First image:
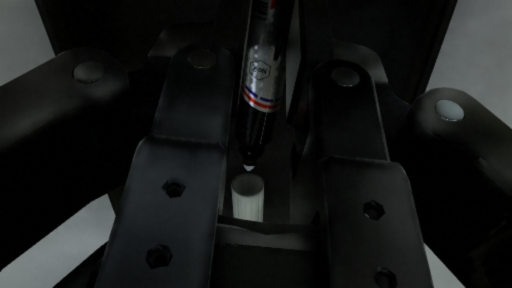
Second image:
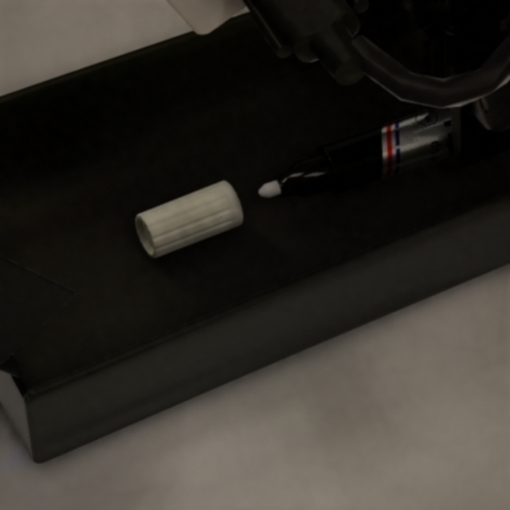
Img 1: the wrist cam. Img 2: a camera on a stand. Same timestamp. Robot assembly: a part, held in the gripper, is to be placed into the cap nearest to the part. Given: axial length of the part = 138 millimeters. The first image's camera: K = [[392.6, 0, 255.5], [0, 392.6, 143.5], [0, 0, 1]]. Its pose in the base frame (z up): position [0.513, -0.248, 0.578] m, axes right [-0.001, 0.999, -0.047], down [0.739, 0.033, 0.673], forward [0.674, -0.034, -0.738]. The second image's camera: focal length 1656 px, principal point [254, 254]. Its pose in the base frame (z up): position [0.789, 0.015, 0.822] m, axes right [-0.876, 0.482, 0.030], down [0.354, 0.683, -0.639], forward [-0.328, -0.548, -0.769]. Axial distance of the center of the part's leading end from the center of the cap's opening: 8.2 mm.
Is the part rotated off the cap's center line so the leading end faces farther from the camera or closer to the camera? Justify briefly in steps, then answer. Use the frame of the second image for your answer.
Leading end at [258, 193]
50 mm back along its center line: [415, 140]
If it were straight, that would be at [406, 135]
The difference has a component of 8.1 px closer to the camera
At about 1.48 px/mm, that's 8.1 / 1.48 = 5.5 mm
Its back end leans asin(5.5 / 50) = 6° that way, so its leading end points farther from the camera
Answer: farther
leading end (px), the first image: [248, 169]
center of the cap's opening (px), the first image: [247, 183]
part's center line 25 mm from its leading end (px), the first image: [254, 124]
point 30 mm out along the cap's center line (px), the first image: [246, 128]
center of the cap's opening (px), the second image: [232, 202]
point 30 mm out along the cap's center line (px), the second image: [323, 167]
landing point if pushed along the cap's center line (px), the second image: [233, 203]
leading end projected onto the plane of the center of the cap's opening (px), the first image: [248, 183]
